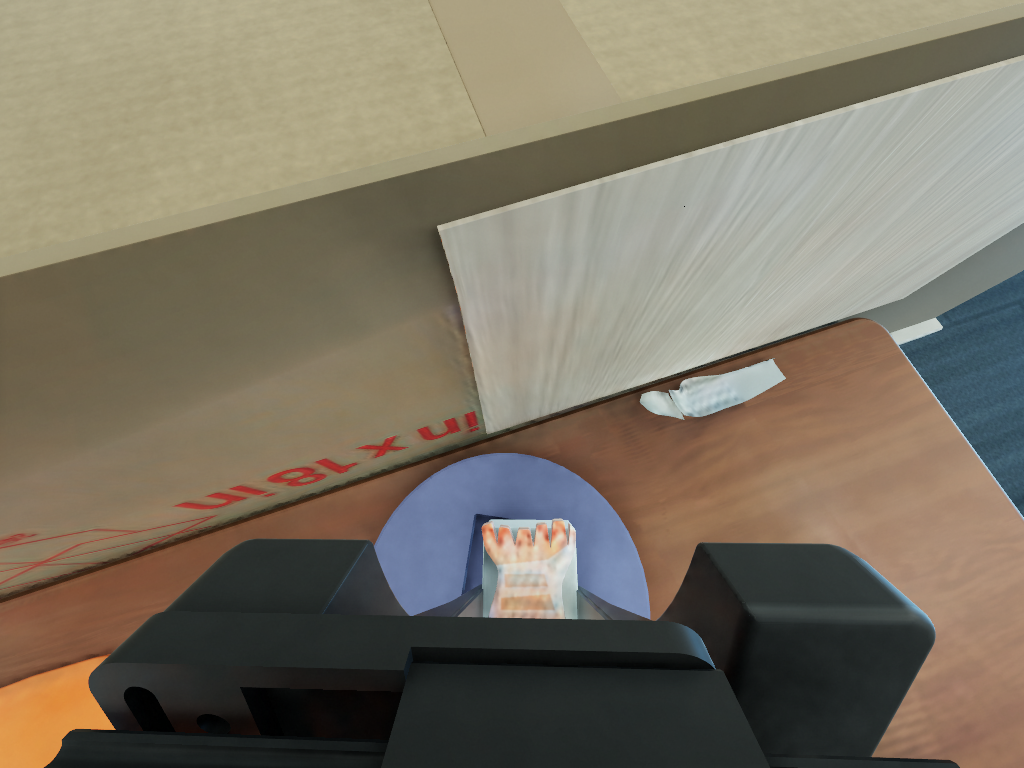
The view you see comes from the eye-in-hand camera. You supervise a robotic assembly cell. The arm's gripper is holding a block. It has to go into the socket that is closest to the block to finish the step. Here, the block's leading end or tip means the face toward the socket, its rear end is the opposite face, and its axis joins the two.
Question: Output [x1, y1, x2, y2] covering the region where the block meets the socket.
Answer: [350, 368, 750, 768]
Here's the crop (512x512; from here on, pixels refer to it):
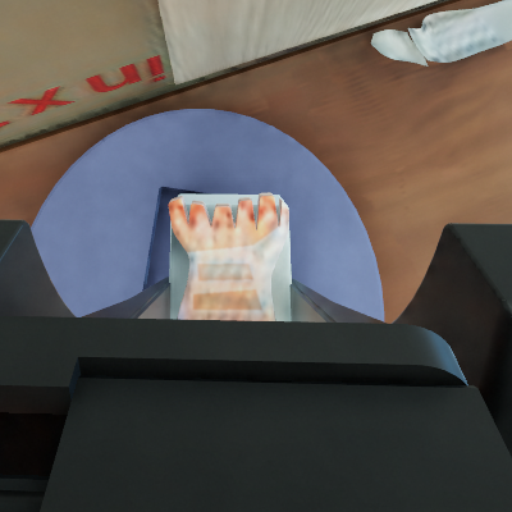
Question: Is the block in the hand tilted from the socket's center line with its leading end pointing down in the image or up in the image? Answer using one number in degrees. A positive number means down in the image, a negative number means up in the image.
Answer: -5
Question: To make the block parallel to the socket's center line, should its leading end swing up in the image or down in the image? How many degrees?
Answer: 5° down
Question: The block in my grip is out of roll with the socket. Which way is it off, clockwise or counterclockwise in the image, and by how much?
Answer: Counterclockwise, by 8°.
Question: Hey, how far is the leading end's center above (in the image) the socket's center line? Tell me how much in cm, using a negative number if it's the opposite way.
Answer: 0.24
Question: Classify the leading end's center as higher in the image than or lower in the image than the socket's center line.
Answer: higher
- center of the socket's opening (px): (196, 296)
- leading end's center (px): (229, 299)
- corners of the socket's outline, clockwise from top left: (159, 186), (261, 201), (240, 425), (123, 404)
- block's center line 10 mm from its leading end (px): (230, 311)
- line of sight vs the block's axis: 19°
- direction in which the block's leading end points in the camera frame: [0.04, 0.23, 0.97]
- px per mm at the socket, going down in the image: 3.1
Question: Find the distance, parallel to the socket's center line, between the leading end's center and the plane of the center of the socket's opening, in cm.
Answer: Can't tell exactly from nearly end-on: about 0.10 to 2.10 cm. A look from the side would help.
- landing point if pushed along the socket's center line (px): (228, 289)
